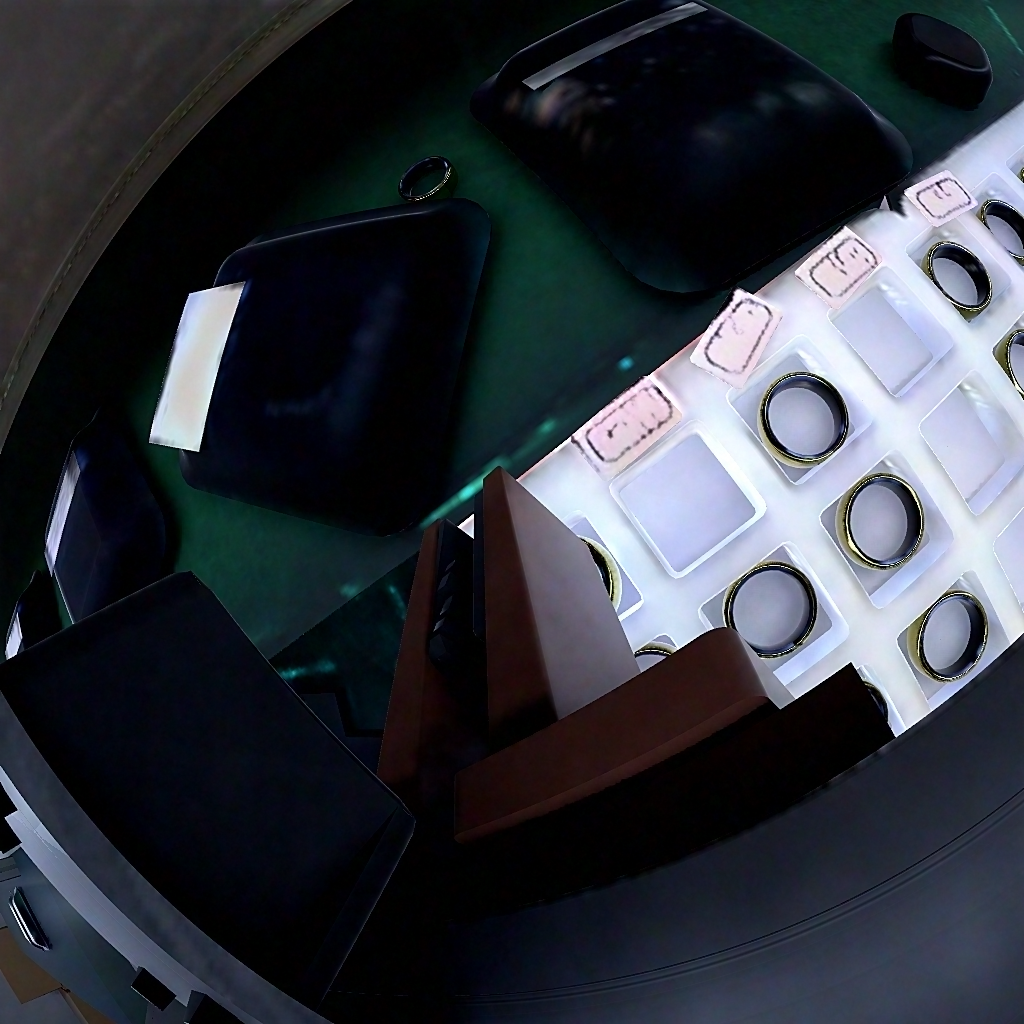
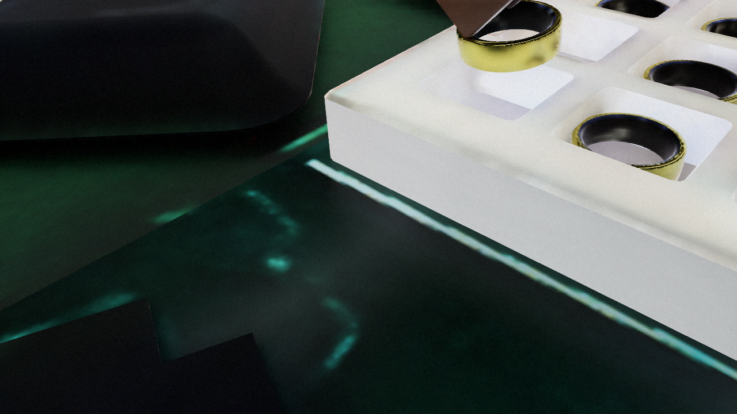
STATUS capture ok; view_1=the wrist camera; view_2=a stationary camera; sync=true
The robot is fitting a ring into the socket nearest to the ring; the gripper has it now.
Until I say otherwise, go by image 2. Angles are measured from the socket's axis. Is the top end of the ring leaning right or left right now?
Left

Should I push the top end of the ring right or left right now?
Right

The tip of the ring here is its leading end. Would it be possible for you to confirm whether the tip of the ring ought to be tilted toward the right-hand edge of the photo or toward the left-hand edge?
It ought to be tilted toward the left-hand edge.

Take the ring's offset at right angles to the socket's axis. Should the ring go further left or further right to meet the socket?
left

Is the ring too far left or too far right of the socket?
right

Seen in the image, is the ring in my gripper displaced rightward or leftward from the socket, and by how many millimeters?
Rightward, 2.6 mm

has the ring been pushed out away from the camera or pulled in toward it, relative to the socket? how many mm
pushed out away from the camera, 1.8 mm

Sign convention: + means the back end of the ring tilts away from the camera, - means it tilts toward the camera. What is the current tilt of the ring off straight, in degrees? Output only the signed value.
-3

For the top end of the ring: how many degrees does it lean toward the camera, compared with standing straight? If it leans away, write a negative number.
+3°
